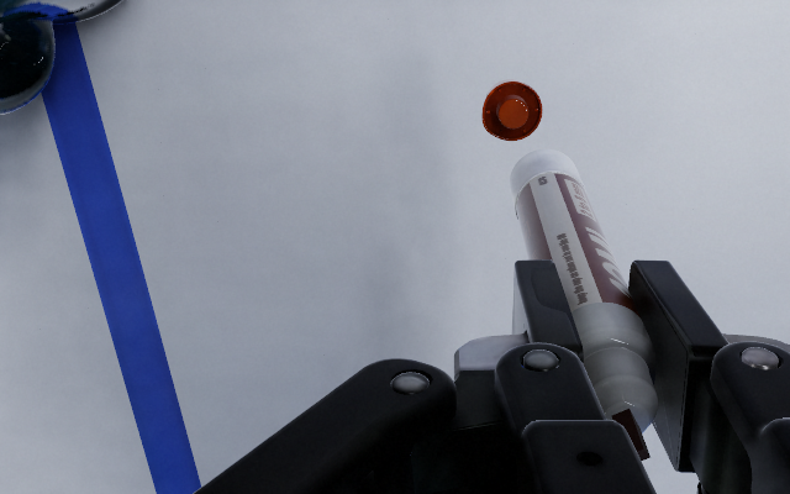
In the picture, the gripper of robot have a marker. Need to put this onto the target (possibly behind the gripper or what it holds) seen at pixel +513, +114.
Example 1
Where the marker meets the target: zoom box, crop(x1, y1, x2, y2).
crop(450, 70, 660, 280)
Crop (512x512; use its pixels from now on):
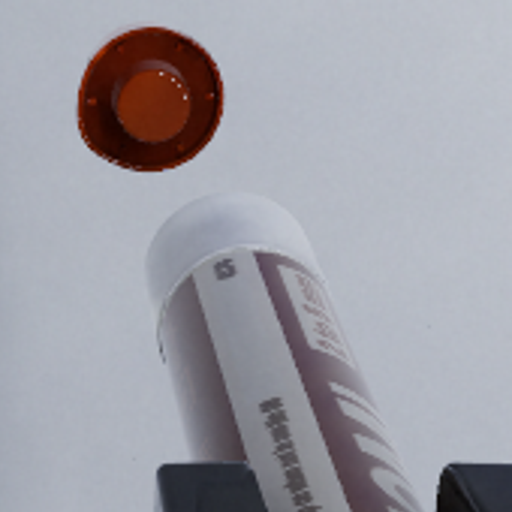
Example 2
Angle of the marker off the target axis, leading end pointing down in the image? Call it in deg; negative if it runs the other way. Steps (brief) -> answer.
Leading end at (227,269)
50 mm back along its center line: (298,479)
If it were straight, that would be at (281,394)
The difference has a component of 86.9 px down in the image
At about 11.28 px/mm, that's 86.9 / 11.28 = 7.7 mm
Its rear end leans asin(7.7 / 50) = 9° that way, so its leading end points up in the image
Final answer: -9
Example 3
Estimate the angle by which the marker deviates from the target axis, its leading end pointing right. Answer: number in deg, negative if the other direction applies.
-2
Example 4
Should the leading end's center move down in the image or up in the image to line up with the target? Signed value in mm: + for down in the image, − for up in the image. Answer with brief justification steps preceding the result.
Leading end at (227,269), target at (153,106)
Gap along the axis ≈ 42.5 mm
Pushed straight on, it lands at (195,197)
Its miss has a component of 90.1 px down in the image
Scale that way ≈ 8.05 px/mm
Offset = 90.1 / 8.05 = 11.2 mm
Final answer: -11.2
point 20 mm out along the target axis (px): (164,131)
